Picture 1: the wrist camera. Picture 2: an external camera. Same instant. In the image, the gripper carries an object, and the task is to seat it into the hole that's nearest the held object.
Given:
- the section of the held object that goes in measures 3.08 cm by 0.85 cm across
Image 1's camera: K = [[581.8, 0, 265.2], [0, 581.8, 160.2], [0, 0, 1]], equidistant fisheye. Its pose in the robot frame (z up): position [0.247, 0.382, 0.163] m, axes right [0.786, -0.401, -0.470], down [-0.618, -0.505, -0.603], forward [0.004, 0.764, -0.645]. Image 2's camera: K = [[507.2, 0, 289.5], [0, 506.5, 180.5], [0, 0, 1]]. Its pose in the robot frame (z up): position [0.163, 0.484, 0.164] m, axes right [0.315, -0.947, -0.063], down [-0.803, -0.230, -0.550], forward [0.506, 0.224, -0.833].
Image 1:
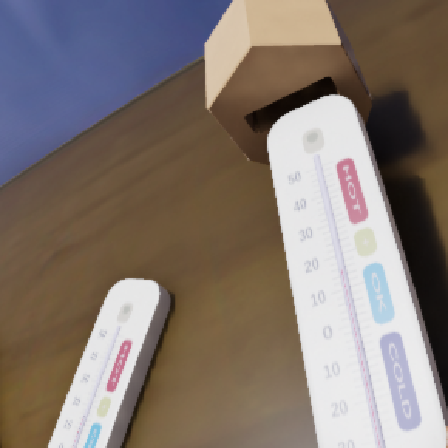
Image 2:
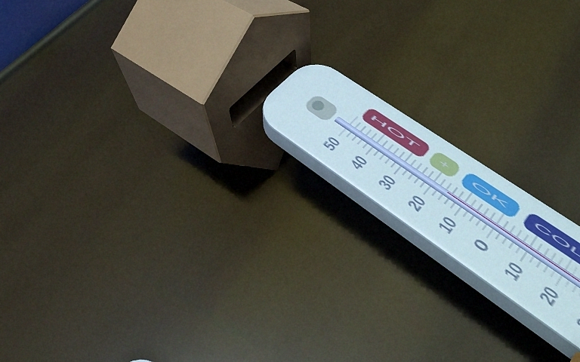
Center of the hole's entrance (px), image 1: (292, 106)
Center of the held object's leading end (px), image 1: (309, 111)
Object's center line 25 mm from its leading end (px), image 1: (324, 170)
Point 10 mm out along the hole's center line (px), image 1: (296, 125)
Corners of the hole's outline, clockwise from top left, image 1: (242, 116), (329, 75), (341, 95), (256, 135)
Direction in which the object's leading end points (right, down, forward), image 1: [-0.13, -0.76, 0.63]
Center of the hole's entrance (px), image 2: (264, 88)
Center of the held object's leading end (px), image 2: (281, 89)
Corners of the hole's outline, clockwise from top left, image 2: (228, 108), (295, 48), (297, 69), (233, 129)
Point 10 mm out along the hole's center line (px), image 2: (289, 101)
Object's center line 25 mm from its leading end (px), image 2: (343, 131)
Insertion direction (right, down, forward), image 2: [-0.78, -0.50, 0.39]
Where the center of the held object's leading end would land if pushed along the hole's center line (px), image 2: (275, 86)
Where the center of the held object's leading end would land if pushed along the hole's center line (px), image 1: (308, 106)
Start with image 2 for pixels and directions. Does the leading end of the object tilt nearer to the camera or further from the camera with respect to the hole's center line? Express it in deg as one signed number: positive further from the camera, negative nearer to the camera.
-4
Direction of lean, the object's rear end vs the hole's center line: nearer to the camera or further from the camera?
Further
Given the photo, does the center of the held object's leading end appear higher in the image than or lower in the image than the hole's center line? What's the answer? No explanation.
Higher
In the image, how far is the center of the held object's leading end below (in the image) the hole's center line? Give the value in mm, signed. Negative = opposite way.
-2
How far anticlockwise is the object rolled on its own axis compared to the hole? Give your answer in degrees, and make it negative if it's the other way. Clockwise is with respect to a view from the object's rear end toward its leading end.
0
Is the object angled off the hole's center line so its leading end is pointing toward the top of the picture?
Yes
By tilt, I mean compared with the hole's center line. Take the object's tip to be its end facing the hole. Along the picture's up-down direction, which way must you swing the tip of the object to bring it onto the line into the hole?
Downward
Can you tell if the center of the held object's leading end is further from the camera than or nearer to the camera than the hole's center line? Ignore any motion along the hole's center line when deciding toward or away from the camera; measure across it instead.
Further
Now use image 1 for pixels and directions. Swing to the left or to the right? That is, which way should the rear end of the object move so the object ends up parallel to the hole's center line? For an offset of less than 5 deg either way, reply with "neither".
neither
